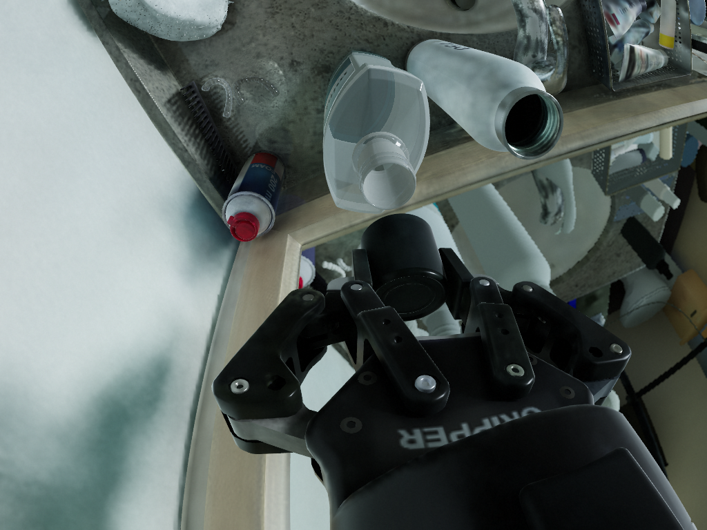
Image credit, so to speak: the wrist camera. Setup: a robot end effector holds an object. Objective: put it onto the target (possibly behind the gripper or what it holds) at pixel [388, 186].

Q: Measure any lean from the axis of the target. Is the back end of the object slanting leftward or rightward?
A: It slants leftward.
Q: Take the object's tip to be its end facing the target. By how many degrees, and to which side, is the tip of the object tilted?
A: 2° to the right
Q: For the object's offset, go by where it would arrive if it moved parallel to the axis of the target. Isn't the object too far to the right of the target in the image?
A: No
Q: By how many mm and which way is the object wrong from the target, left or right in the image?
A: 4.3 mm left
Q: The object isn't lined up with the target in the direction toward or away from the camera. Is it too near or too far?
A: Too far
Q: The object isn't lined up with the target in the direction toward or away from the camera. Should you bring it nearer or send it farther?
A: Nearer
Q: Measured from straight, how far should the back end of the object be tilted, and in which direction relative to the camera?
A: 4°, toward the camera
